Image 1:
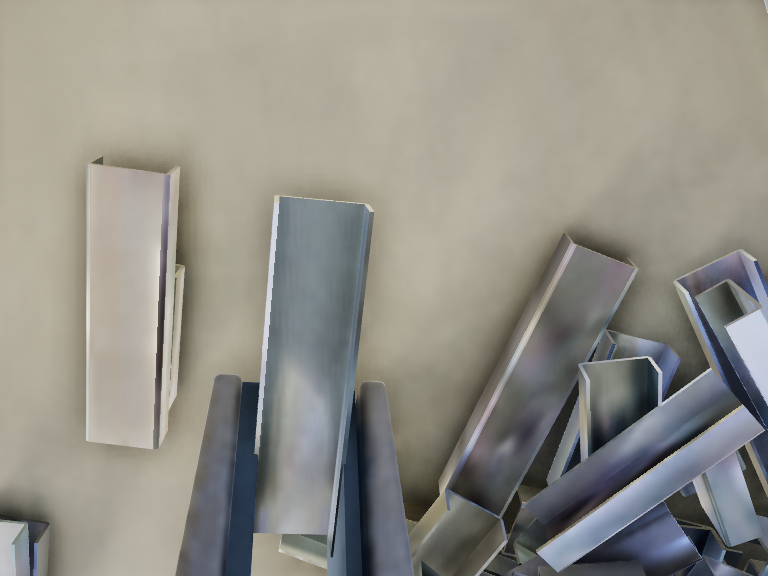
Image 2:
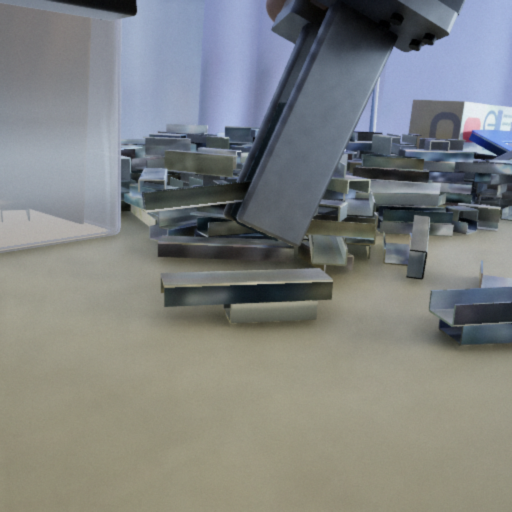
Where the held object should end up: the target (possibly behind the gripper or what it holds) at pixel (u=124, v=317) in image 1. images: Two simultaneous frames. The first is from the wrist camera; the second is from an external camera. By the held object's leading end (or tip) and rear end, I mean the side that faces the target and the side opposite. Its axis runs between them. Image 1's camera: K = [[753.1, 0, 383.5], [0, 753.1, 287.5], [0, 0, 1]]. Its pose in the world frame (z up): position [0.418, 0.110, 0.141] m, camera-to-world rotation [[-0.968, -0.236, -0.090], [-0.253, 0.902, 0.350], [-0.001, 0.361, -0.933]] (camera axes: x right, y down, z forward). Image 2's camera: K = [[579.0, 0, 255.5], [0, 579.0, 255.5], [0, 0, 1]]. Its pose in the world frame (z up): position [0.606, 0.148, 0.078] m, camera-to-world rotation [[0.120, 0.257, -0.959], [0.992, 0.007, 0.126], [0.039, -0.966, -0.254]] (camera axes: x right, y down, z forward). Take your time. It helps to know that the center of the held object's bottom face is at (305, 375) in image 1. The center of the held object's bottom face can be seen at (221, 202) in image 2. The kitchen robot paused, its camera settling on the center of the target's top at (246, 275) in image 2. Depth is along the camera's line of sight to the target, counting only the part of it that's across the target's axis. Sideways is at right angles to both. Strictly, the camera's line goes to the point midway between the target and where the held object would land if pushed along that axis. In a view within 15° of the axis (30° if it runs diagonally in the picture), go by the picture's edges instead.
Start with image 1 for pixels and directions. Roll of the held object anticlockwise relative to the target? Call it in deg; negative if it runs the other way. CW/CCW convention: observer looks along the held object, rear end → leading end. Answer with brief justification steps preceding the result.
Across its leading end, its midline runs from (260, 373) to (349, 378)
Matched to the target, that would run from (260, 372) to (349, 378)
So it's rolled about 1° anticlockwise
Answer: 1
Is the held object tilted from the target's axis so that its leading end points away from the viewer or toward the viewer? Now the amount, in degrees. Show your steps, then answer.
Leading end at (305, 375)
10 mm back along its center line: (308, 405)
If it were straight, that would be at (297, 411)
The difference has a component of 10.0 px toward the viewer
At about 6.85 px/mm, that's 10.0 / 6.85 = 1.5 mm
Its rear end leans asin(1.5 / 10) = 9° that way, so its leading end points away from the viewer
Answer: 9° away
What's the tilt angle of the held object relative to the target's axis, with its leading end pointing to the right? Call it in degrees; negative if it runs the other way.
-4
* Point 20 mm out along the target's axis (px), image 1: (76, 375)
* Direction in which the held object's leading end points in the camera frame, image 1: [-0.14, -0.27, 0.95]
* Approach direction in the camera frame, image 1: [0.00, -0.36, 0.93]
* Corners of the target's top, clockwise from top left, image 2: (159, 271), (318, 267), (334, 279), (163, 285)
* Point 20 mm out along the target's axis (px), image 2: (249, 207)
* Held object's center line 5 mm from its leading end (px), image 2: (219, 187)
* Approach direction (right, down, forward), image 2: [-0.04, 0.97, 0.25]
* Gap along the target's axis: 16.2 mm
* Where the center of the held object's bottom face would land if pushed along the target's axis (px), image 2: (220, 250)
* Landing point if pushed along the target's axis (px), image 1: (314, 328)
